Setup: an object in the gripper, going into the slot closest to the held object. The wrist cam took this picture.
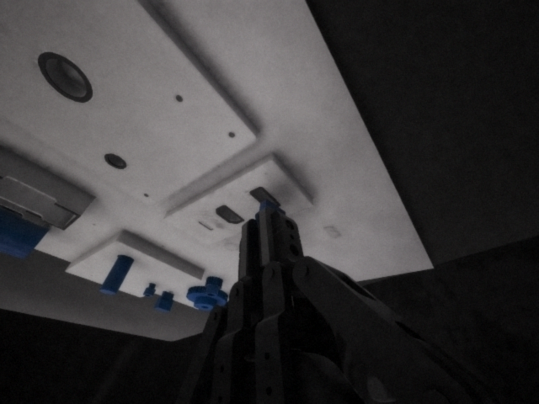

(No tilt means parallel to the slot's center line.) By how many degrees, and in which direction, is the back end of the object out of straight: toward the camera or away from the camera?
7°, toward the camera
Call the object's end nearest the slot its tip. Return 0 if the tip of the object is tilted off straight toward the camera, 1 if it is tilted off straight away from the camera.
1
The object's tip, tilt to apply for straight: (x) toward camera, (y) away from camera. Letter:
x
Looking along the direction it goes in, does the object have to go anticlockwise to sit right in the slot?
No
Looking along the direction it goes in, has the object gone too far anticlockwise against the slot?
Yes
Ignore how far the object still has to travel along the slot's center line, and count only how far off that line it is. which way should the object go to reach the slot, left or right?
left
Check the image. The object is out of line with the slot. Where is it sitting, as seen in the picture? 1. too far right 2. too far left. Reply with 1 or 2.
1
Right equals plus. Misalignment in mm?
6 mm
